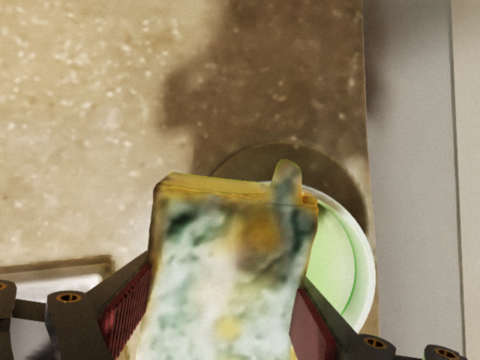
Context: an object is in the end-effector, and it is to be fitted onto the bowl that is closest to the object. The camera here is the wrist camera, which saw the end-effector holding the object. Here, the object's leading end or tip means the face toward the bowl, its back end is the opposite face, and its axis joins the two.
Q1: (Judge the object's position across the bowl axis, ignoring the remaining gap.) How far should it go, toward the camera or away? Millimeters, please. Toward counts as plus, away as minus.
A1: -15.8 mm

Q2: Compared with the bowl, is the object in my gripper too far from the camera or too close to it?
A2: It's too close to the camera.
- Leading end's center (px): (226,266)
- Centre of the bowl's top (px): (273,283)
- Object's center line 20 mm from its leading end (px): (225,281)
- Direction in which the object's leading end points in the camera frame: [0.00, -0.13, 0.99]
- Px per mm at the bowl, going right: 1.7
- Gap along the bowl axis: 6.0 mm
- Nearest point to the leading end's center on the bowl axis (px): (274,288)
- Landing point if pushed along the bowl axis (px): (227,262)
